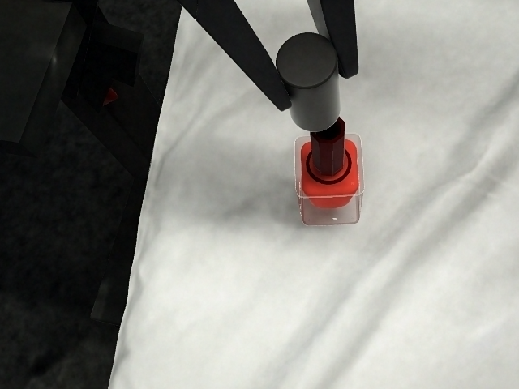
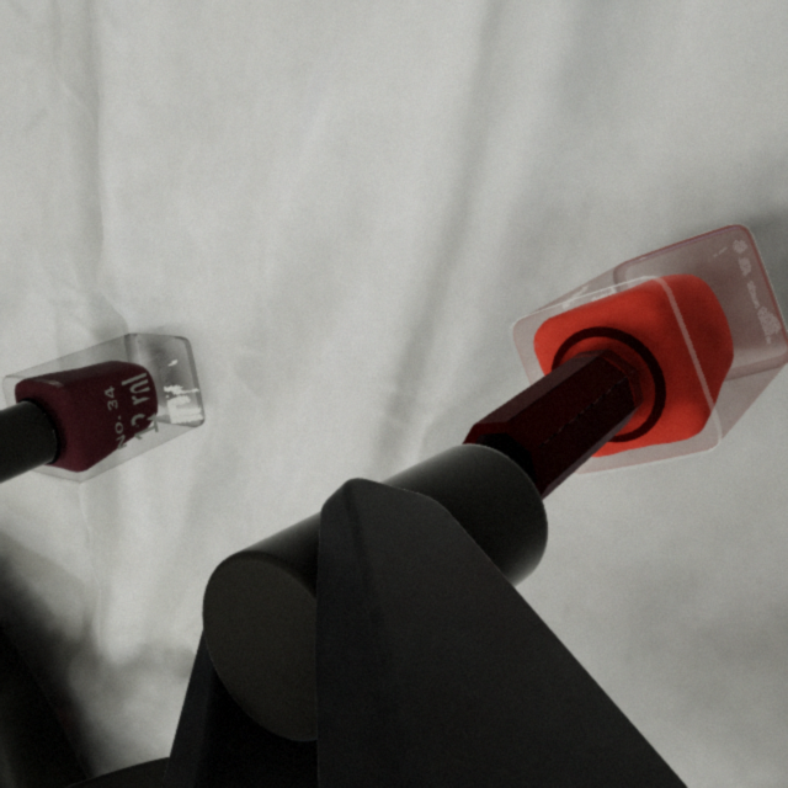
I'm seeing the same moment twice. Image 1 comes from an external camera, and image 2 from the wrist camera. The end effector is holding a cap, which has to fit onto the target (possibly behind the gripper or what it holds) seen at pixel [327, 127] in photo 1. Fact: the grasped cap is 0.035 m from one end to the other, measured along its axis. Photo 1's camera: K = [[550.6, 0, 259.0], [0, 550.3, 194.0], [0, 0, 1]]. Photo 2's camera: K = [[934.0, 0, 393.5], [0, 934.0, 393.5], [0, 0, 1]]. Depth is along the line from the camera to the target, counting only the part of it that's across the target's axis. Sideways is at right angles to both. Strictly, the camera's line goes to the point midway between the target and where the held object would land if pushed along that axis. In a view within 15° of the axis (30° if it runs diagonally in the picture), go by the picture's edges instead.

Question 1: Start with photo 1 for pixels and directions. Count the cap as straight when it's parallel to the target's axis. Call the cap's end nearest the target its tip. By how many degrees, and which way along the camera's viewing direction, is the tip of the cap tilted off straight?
6° away from the camera
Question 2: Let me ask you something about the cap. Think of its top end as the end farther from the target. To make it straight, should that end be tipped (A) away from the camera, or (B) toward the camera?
A
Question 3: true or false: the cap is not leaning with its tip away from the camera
false
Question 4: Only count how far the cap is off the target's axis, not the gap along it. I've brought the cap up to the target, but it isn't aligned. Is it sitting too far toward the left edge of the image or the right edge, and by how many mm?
The left edge, 3.9 mm
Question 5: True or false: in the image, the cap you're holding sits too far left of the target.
True
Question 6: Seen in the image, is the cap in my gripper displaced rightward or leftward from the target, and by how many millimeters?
Leftward, 3.9 mm
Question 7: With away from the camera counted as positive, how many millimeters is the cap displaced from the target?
1.5 mm
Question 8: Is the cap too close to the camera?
No.
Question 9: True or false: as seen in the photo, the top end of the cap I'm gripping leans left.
True
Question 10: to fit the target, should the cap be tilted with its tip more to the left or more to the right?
left
